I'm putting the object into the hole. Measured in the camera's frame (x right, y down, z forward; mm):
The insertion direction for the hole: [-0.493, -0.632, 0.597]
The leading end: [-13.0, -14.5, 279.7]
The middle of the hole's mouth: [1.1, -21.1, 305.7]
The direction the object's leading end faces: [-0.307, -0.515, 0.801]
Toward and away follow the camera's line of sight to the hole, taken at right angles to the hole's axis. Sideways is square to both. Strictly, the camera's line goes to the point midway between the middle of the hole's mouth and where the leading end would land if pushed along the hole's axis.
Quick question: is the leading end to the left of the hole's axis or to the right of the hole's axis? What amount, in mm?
left, 14 mm
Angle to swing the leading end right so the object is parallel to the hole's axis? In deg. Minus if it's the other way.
-3.8
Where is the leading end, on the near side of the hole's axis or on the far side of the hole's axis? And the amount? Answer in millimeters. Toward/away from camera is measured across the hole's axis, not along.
near side, 23 mm
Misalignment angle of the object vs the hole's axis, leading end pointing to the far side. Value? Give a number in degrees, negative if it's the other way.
+16.8
